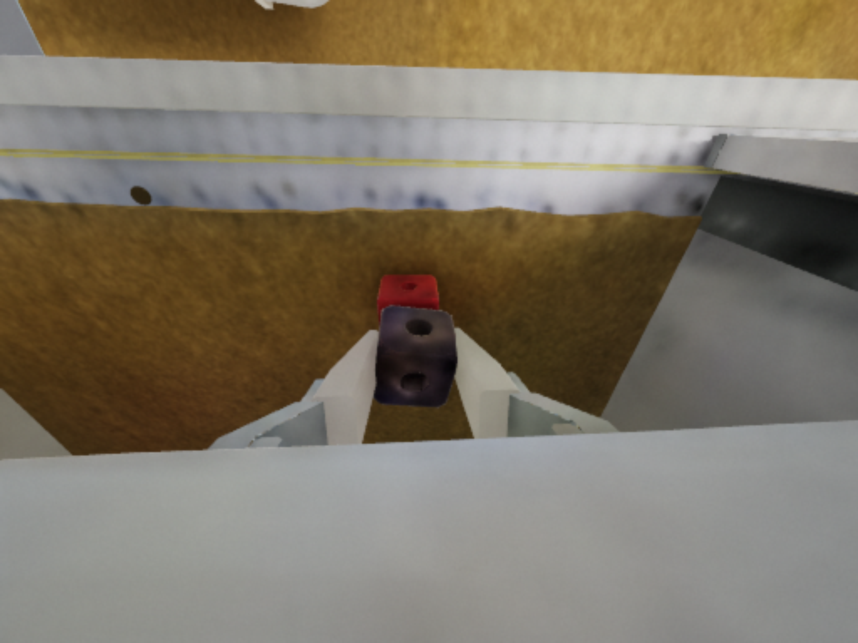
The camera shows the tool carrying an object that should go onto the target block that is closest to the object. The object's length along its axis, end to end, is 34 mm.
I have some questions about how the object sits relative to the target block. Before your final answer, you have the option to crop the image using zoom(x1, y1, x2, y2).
zoom(310, 240, 480, 410)
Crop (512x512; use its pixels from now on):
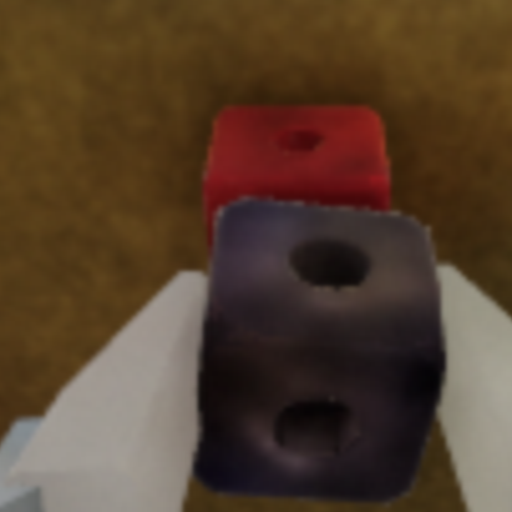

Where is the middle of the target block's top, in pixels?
[299, 261]

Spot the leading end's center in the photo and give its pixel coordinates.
[312, 281]

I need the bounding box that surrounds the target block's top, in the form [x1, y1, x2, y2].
[205, 185, 388, 330]

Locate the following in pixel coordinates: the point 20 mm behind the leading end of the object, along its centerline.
[314, 361]

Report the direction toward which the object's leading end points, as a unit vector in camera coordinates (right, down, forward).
[-0.06, -0.58, 0.81]

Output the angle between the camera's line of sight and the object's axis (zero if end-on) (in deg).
38°

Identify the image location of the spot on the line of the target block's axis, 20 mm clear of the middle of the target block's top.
[299, 329]

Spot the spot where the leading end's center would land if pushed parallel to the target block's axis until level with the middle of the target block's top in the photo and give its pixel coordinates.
[311, 244]

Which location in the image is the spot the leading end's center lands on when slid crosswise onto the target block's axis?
[299, 299]

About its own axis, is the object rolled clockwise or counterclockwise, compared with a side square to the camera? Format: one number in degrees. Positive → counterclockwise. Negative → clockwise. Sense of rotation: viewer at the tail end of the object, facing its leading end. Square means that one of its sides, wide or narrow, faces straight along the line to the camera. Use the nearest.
-9

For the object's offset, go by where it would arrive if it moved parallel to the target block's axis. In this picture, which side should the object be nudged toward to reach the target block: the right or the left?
It should be nudged toward the left.

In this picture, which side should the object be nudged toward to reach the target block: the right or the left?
It should be nudged toward the left.

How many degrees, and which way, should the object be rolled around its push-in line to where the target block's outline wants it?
8° counterclockwise.

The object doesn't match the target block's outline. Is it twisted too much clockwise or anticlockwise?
clockwise

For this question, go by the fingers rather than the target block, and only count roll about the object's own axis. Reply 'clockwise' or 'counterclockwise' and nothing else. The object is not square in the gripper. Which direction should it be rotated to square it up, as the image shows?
counterclockwise

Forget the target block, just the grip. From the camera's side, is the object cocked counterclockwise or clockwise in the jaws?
clockwise
